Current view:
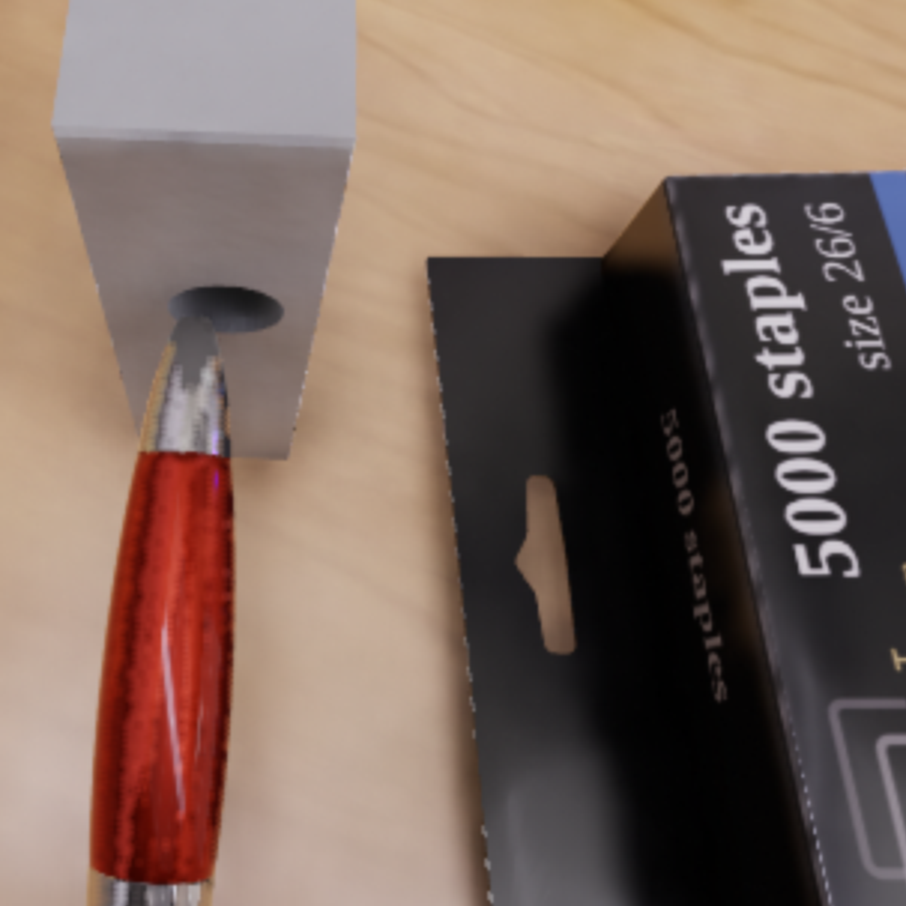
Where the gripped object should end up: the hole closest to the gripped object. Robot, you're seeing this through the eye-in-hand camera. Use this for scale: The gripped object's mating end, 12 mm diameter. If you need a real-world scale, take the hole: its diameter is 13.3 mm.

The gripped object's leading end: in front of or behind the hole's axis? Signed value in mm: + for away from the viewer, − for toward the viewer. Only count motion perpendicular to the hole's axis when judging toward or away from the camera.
-3.4
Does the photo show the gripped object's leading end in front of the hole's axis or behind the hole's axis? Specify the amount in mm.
3.4 mm in front
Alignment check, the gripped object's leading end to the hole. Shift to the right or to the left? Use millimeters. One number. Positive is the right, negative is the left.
3.3
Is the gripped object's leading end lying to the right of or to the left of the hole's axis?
Left
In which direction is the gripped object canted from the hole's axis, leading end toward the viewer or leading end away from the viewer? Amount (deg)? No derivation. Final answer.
7 degrees toward
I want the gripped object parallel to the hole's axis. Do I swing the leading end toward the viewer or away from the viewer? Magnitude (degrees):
7 degrees away
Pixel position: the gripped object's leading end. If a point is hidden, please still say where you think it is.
[195, 319]
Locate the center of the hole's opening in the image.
[225, 310]
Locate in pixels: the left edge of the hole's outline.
[166, 307]
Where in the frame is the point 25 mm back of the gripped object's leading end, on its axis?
[176, 558]
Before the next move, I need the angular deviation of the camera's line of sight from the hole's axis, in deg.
67
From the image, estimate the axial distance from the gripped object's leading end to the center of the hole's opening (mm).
2.7
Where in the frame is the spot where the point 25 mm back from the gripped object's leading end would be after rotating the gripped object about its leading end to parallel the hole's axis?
[178, 554]
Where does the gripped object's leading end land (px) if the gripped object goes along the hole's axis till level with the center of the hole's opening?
[196, 296]
